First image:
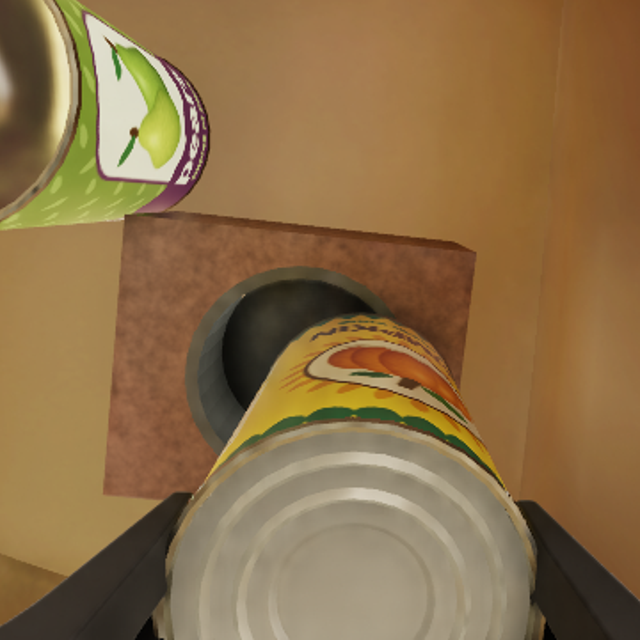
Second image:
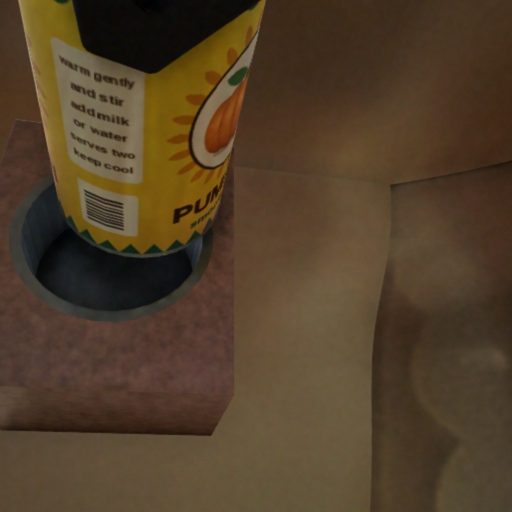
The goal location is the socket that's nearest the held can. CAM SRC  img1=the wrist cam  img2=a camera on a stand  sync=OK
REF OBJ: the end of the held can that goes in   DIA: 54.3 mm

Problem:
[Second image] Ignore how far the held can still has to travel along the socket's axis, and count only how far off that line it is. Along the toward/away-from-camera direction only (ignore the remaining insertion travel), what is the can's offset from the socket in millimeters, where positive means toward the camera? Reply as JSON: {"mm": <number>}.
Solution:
{"mm": -16.7}

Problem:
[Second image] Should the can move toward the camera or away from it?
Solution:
toward

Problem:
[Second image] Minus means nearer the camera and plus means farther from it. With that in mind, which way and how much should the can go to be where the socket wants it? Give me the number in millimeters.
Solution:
-16.7 mm

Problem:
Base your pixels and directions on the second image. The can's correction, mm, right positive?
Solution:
-8.3 mm
